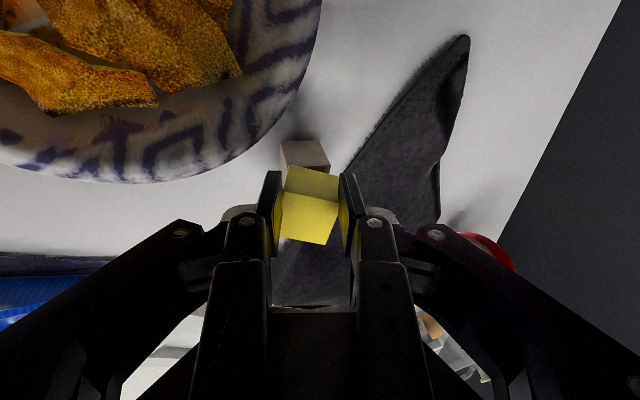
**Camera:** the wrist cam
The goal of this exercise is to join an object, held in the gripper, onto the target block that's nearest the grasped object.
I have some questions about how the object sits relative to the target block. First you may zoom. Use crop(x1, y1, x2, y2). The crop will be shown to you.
crop(250, 160, 360, 270)
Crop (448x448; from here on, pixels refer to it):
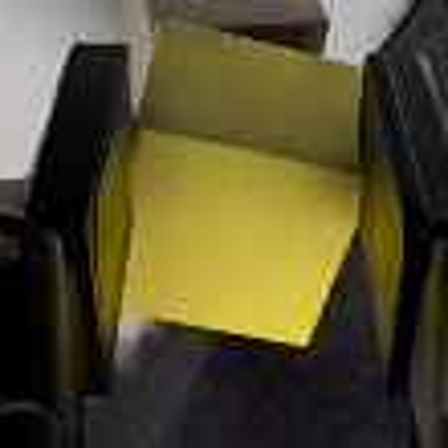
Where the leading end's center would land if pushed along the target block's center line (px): (224, 95)
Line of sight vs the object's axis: 32°
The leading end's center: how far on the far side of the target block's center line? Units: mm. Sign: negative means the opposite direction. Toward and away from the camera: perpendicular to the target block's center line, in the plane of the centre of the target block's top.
1.1
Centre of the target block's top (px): (236, 85)
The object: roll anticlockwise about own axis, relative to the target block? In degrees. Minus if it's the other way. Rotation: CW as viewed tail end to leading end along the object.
-9
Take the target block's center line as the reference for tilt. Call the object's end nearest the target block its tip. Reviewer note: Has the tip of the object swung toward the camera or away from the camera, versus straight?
The tip has swung 15° away from the camera.
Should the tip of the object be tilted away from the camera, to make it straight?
No
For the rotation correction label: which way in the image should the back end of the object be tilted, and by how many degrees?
Right, 11°
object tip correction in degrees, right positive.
-11
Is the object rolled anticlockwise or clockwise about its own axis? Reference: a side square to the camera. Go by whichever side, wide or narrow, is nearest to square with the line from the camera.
Clockwise
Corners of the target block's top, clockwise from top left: (151, 29), (333, 20), (309, 132), (142, 147)
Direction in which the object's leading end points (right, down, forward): [-0.04, -0.55, 0.83]
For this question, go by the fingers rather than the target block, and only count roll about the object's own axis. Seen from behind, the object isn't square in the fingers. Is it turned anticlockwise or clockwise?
clockwise
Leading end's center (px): (236, 126)
